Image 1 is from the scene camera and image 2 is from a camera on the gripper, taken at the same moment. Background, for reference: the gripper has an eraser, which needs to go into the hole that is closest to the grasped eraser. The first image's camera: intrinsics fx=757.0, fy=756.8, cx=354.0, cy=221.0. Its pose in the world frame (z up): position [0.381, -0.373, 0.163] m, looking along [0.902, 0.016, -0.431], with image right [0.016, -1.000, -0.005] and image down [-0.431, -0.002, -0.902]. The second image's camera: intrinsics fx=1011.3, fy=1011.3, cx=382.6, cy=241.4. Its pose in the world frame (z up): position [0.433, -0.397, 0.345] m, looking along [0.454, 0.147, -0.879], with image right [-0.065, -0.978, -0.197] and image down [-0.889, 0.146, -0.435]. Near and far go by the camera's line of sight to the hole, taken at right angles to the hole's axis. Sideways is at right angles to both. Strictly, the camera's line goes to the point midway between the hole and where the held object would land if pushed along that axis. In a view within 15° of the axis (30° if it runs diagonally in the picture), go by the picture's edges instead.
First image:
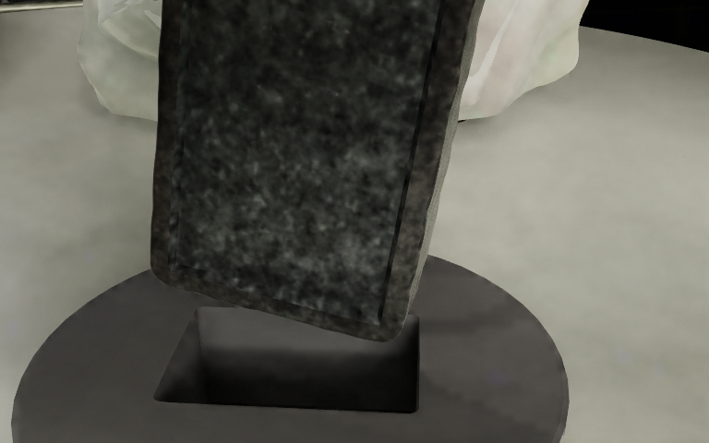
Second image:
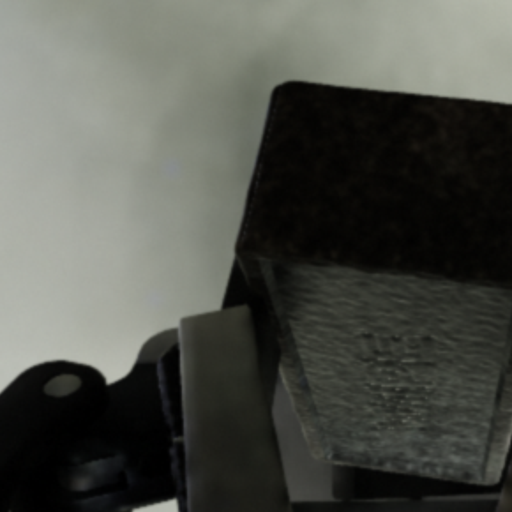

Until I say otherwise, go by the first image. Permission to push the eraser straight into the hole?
Not yet. Swing the eraser's rear end 9° left, pivoting on its bottom. Turn it 9° counterclockwise, as seen from its rear end. Then push it straight in.
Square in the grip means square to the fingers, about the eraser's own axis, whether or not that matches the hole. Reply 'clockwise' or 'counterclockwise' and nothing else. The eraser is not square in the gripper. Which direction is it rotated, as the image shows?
clockwise
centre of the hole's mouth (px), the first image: (296, 354)
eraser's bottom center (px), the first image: (294, 278)
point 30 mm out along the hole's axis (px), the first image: (290, 226)
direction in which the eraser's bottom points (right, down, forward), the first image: [-0.15, 0.89, 0.43]
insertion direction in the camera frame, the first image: [0.00, 0.90, 0.43]
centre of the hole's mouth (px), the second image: (422, 434)
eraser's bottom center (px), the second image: (413, 416)
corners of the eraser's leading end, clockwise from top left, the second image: (338, 349), (505, 371), (492, 487), (318, 462)
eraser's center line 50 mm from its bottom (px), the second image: (410, 348)
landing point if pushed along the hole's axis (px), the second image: (424, 434)
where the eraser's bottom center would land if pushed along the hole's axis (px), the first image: (298, 354)
